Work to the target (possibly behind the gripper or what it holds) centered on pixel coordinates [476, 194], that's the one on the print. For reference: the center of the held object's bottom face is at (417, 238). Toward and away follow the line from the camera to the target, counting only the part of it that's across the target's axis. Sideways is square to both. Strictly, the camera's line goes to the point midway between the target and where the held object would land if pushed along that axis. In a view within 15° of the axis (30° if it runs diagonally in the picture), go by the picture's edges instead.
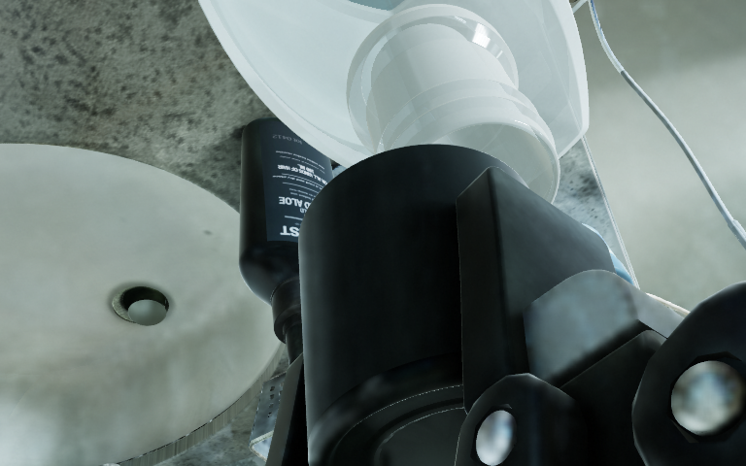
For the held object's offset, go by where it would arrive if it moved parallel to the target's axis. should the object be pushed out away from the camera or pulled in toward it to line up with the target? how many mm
pushed out away from the camera, 9.0 mm
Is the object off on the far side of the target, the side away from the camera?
No
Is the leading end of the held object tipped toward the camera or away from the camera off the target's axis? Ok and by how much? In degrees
4° toward
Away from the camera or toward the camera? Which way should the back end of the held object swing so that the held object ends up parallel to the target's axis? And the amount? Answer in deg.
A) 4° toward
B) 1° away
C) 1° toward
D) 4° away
A
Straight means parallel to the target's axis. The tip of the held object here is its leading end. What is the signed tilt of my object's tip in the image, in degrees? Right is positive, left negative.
5°
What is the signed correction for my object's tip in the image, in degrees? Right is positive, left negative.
-5°
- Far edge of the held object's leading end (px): (448, 305)
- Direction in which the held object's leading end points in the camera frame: [-0.10, -0.71, 0.70]
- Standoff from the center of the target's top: 15.6 mm
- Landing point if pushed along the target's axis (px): (400, 185)
